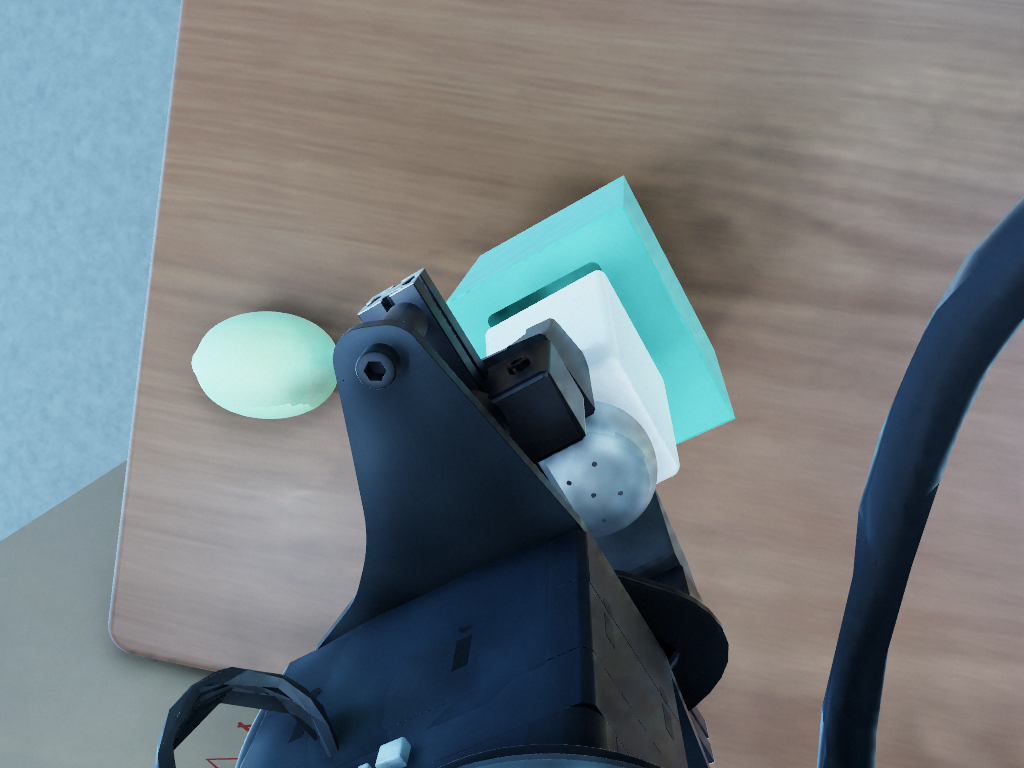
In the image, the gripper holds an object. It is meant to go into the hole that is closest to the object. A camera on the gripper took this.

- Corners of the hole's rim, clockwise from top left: x=484, y=318, x=595, y=259, x=658, y=372, x=548, y=424
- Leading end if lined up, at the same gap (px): x=567, y=367

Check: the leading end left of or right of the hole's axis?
Right

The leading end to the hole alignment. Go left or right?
Left
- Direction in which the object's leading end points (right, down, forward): [0.03, -0.36, 0.93]
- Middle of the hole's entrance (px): x=571, y=345

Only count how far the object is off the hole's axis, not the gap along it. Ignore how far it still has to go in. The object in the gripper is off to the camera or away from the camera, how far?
To the camera, 3.2 mm.

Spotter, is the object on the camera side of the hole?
Yes

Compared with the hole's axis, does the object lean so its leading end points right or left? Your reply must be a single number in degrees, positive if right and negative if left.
-5
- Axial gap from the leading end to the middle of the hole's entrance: 17.8 mm
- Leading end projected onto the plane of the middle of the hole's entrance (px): x=578, y=336
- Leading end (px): x=574, y=357

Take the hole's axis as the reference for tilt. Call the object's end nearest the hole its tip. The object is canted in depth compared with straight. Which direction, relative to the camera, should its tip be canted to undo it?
Toward the camera
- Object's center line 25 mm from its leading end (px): x=579, y=393
